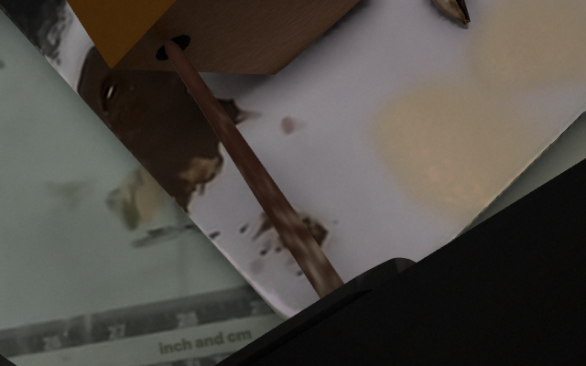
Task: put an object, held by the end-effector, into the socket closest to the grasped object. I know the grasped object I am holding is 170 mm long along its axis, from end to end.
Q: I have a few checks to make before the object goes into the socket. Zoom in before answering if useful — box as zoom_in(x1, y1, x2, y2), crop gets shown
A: zoom_in(90, 0, 260, 170)
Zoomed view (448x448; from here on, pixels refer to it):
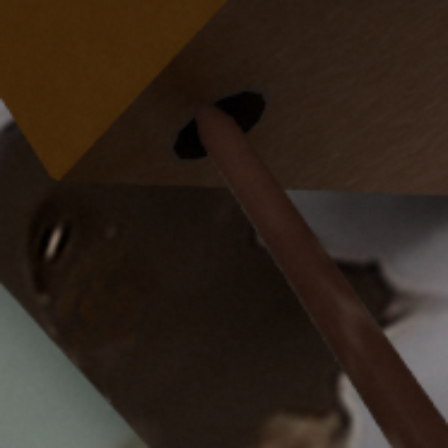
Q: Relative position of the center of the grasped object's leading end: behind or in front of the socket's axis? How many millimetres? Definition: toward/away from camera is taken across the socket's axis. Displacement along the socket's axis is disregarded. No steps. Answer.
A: In front, 5.9 mm
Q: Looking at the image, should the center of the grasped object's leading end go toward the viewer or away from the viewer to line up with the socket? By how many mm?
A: Away, 5.9 mm
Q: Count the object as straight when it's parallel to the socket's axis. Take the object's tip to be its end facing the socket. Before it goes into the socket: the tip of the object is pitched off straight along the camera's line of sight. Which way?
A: Toward the lens
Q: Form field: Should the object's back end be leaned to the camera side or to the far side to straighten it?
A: The back end should be leaned 4° to the camera side.
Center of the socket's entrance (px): (220,126)
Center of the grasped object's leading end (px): (203,109)
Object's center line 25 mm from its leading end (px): (380,377)
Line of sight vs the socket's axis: 66°
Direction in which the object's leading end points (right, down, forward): [-0.55, -0.83, 0.07]
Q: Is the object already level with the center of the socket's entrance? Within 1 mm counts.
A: Yes
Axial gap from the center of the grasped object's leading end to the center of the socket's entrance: 0.8 mm
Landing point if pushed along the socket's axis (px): (198,101)
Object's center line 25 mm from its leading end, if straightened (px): (378,373)
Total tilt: 4°
